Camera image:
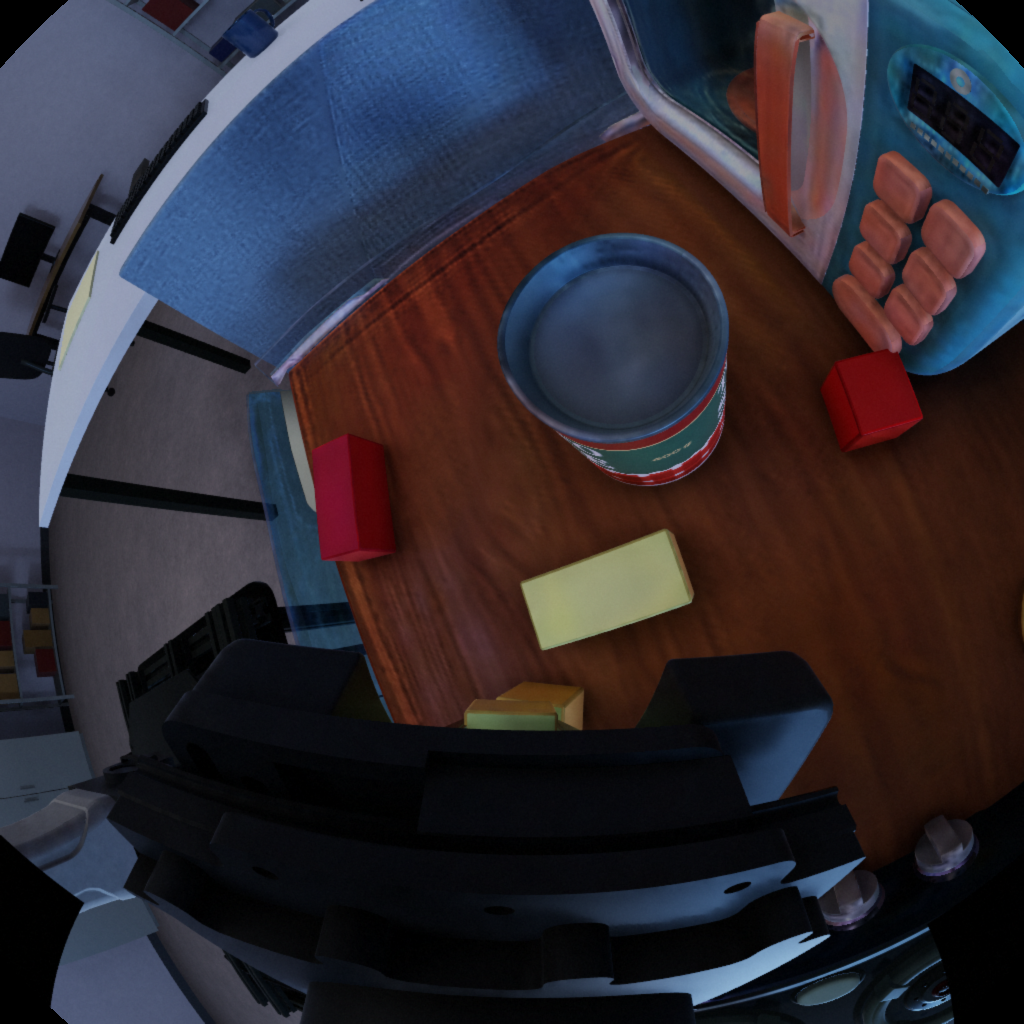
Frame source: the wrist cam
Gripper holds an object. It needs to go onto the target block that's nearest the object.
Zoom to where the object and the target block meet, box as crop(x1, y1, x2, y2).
crop(430, 610, 600, 780)
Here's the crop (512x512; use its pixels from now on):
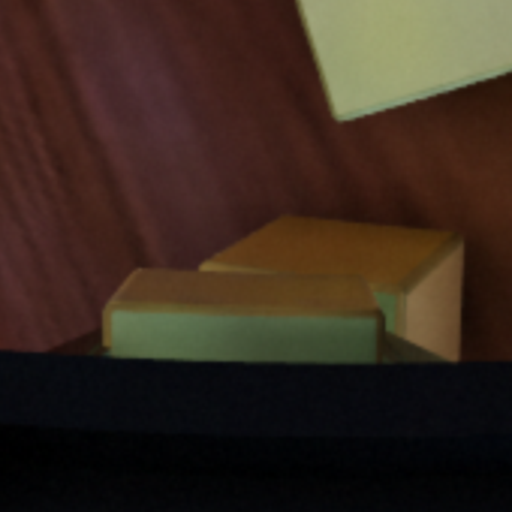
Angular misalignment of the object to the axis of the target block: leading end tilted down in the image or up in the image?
down
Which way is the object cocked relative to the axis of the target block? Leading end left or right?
left
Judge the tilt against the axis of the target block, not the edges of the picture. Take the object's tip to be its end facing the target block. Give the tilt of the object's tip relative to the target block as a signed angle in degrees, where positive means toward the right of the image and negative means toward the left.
-24°
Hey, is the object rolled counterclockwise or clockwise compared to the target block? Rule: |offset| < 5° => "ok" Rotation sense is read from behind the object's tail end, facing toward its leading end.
ok
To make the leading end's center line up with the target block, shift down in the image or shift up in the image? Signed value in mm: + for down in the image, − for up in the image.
4.1
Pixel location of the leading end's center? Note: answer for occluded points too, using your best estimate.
(247, 388)
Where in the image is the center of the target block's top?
(295, 376)
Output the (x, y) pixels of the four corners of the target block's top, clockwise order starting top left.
(195, 260), (405, 286), (398, 489), (195, 454)
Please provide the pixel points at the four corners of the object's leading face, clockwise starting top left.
(130, 266), (368, 271), (362, 503), (126, 499)
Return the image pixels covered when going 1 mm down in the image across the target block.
6.8
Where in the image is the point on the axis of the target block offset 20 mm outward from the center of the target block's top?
(232, 429)
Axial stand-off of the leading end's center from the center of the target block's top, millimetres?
16.3 mm
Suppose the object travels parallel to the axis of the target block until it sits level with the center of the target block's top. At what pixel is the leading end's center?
(297, 348)
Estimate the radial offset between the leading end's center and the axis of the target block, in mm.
4.1 mm
